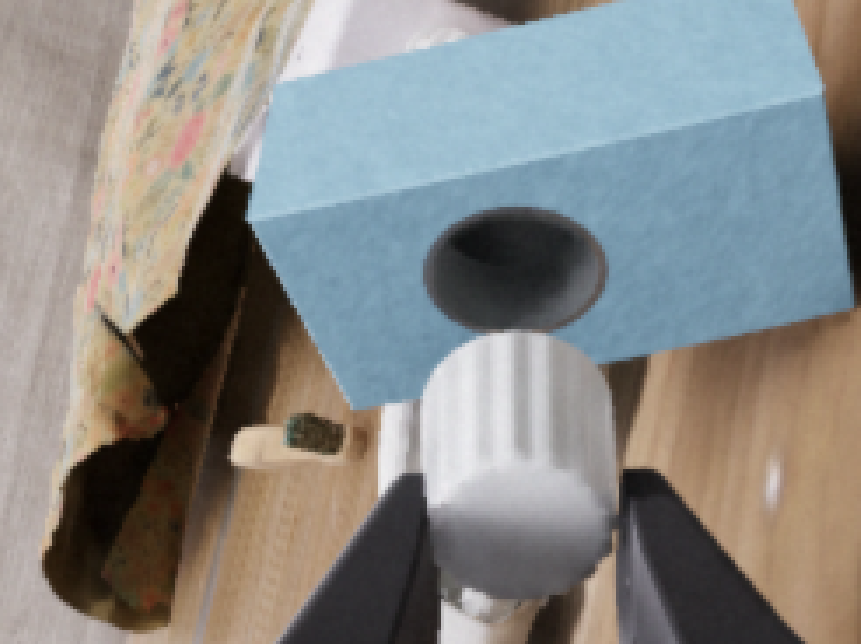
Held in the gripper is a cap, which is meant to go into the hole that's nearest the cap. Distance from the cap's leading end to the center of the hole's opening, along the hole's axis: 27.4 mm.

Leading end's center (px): [517, 410]
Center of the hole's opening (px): [515, 274]
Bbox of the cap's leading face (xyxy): [421, 328, 612, 486]
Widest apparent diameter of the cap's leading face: 190 px
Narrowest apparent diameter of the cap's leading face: 157 px
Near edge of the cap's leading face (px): [514, 328]
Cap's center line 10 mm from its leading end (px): [519, 475]
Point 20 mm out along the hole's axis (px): [520, 415]
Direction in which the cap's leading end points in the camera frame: [-0.03, -0.29, 0.96]
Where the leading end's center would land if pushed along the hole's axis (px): [511, 208]
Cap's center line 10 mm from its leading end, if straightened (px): [520, 500]

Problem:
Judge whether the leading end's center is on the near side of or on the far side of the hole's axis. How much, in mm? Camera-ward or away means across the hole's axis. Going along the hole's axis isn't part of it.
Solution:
Near side, 10 mm

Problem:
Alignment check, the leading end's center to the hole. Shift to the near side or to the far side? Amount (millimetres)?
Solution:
Far side, 10 mm

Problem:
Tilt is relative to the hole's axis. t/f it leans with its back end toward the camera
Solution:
true

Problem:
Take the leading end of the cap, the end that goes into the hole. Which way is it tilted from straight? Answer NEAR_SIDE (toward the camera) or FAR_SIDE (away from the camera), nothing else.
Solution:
FAR_SIDE
